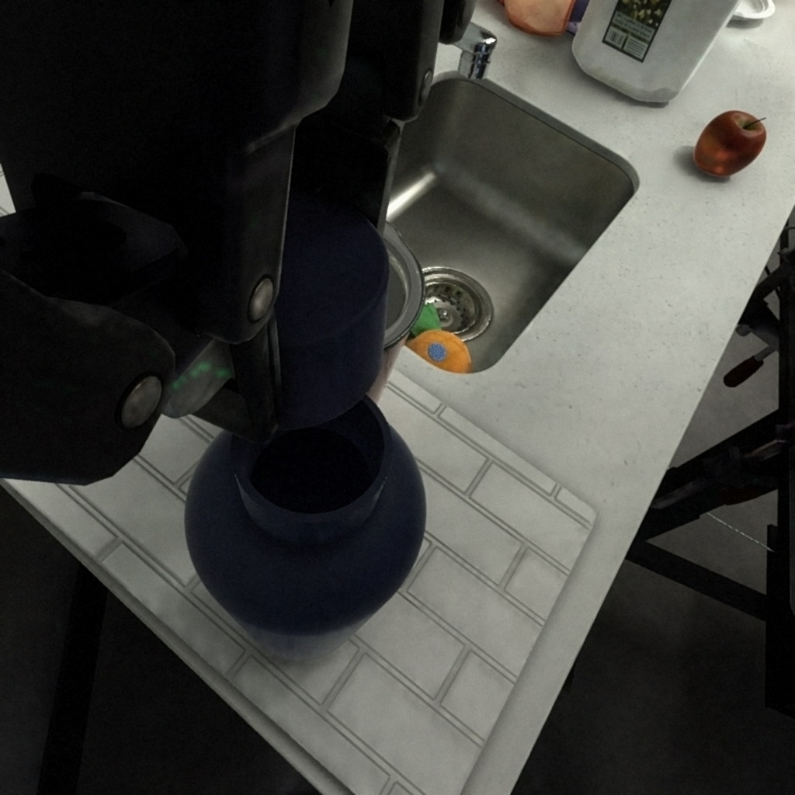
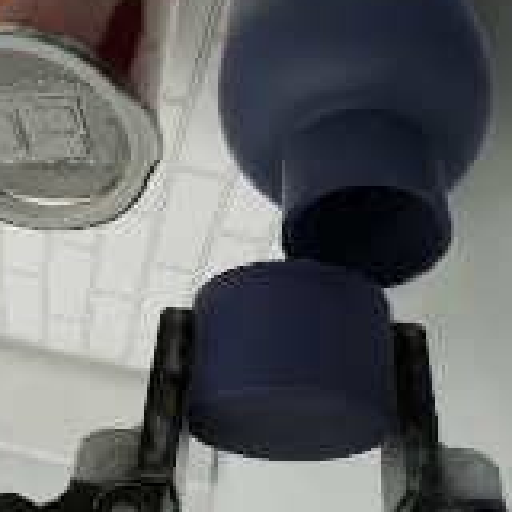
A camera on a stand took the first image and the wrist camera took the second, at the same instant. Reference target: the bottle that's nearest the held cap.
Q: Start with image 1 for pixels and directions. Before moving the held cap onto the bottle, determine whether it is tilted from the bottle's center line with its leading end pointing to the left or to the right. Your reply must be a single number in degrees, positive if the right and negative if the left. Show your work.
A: Leading end at (290, 349)
10 mm back along its center line: (285, 320)
If it were straight, that would be at (289, 322)
The difference has a component of 4.2 px to the left
At about 4.85 px/mm, that's 4.2 / 4.85 = 0.9 mm
Its back end leans asin(0.9 / 10) = 5° that way, so its leading end points to the right
Answer: 5
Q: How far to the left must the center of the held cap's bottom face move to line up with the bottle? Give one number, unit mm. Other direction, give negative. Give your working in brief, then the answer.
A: Leading end at (290, 349), bottle at (313, 443)
Gap along the axis ≈ 9.8 mm
Pushed straight on, it lands at (290, 372)
Its miss has a component of 23.4 px to the left
Scale that way ≈ 4.31 px/mm
Offset = 23.4 / 4.31 = 5.4 mm
Answer: -5.4
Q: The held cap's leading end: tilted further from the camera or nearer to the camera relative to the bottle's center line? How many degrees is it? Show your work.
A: Leading end at (290, 349)
10 mm back along its center line: (285, 320)
If it were straight, that would be at (289, 322)
The difference has a component of 2.1 px further from the camera
At about 3.82 px/mm, that's 2.1 / 3.82 = 0.5 mm
Its back end leans asin(0.5 / 10) = 3° that way, so its leading end points nearer to the camera
Answer: Nearer, 3°
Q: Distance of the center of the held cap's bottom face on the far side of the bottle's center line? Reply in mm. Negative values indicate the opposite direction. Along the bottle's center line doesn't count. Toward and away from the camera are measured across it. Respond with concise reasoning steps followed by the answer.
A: Image 1: leading end at (290, 349), bottle at (313, 443)
Image 2: leading end at (292, 311), bottle at (366, 239)
Let g be the gap along the axis, d the offset away from image 1's camera, and s the offset to the right in image 1
s ≈ -5.4 mm
In image 1 it looks 21.1 mm out along the axis: 0.4 g + 0.91 d + 0.05 s = 21.1
In image 2 it looks 14.3 mm out along the axis: 0.76 g + 0.18 d - 0.62 s = 14.3
Solving: g = 9.9 mm, d = 19.1 mm
Answer: 19.1
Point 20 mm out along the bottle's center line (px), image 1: (316, 402)
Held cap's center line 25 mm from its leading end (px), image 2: (288, 421)
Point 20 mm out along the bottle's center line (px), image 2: (371, 318)
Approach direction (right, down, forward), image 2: [-0.01, -0.68, 0.73]
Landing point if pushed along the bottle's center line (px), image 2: (293, 275)
